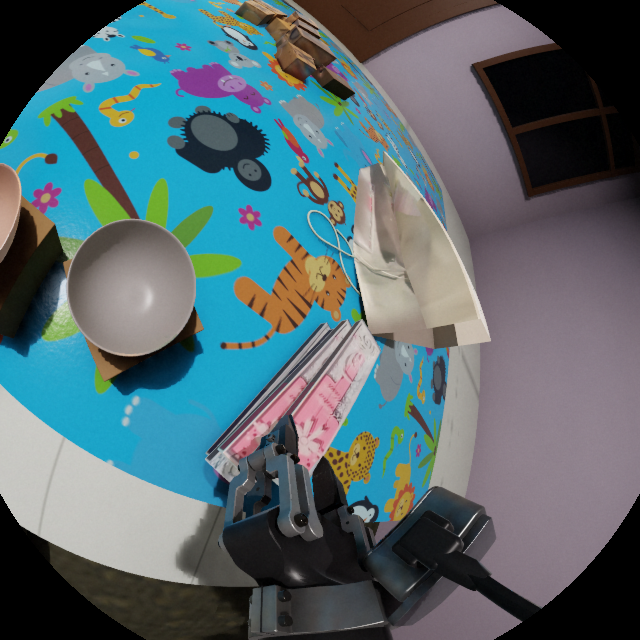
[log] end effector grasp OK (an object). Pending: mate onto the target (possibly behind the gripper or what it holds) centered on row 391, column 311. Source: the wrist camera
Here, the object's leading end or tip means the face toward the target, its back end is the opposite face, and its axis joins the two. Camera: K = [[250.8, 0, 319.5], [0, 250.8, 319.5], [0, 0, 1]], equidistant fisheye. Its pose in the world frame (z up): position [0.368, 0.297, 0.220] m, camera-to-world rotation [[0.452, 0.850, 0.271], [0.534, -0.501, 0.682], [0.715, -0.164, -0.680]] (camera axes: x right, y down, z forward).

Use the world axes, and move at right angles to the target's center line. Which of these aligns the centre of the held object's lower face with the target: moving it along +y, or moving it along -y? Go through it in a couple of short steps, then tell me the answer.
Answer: Move toward the bottom of the picture ≈ 0.7 mm, along [0.72, -0.70, 0.00]
Move to the far side ≈ -9.9 mm, along [0.70, 0.72, 0.00]
y: 0.7 × -0.7 + -9.9 × 0.72 = -7.6 mm
Final answer: -y

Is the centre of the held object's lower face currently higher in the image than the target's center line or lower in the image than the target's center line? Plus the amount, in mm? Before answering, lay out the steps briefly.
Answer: Leading end at [329, 392], target at [311, 391]
Gap along the axis ≈ 15.1 mm
Pushed straight on, it lands at [318, 391]
Its miss has a component of 0.7 px toward the top of the picture
Scale that way ≈ 0.99 px/mm
Offset = 0.7 / 0.99 = 0.7 mm
Final answer: higher, 0.7 mm

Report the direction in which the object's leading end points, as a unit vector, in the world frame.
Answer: [0.13, -0.11, -0.99]

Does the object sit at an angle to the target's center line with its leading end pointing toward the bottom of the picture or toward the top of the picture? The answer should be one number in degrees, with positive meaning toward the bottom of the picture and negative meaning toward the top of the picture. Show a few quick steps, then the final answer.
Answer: Leading end at [329, 392]
10 mm back along its center line: [337, 390]
If it were straight, that would be at [337, 392]
The difference has a component of 1.8 px toward the top of the picture
At about 1.04 px/mm, that's 1.8 / 1.04 = 1.7 mm
Its back end leans asin(1.7 / 10) = 10° that way, so its leading end points toward the bottom of the picture
Final answer: 10

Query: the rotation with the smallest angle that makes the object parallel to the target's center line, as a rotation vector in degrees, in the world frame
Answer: [6, 7, 0]

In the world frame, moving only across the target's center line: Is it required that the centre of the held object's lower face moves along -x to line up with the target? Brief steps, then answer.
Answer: Move toward the bottom of the picture ≈ 0.7 mm, along [0.72, -0.70, 0.00]
Move to the far side ≈ -9.9 mm, along [0.70, 0.72, 0.00]
x: 0.7 × 0.72 + -9.9 × 0.7 = -6.4 mm
Final answer: yes

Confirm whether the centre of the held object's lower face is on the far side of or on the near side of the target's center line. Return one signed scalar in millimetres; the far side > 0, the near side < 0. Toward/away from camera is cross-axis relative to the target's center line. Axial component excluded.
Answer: 9.9

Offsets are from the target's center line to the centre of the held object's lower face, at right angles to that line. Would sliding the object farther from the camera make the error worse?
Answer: Yes

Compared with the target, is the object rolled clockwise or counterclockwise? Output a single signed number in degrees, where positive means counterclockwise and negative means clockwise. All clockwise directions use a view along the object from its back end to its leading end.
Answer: -1

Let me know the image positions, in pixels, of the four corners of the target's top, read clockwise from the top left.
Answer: [349, 318], [364, 351], [258, 487], [222, 452]

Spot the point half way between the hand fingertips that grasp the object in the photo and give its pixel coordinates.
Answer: [302, 437]

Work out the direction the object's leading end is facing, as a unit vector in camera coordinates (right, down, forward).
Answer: [-0.70, 0.33, 0.63]

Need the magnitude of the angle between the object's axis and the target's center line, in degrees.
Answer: 10°
